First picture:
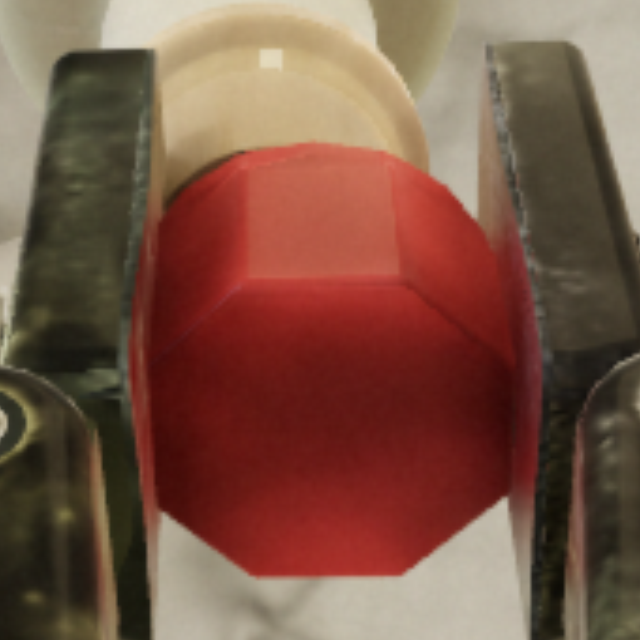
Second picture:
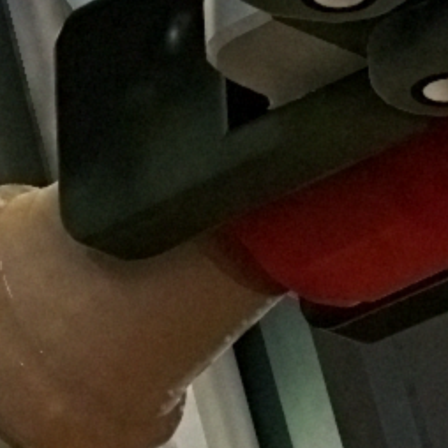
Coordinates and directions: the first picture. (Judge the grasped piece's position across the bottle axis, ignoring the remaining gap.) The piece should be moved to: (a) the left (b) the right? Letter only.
a

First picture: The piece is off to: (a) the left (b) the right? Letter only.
b

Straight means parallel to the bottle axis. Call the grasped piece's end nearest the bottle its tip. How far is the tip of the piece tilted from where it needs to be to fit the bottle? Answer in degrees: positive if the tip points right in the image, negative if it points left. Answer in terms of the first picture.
+5°

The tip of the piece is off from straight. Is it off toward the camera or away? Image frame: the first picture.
toward

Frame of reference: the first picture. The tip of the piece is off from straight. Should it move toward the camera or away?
away

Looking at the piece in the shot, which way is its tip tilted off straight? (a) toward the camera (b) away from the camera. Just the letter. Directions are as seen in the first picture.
a
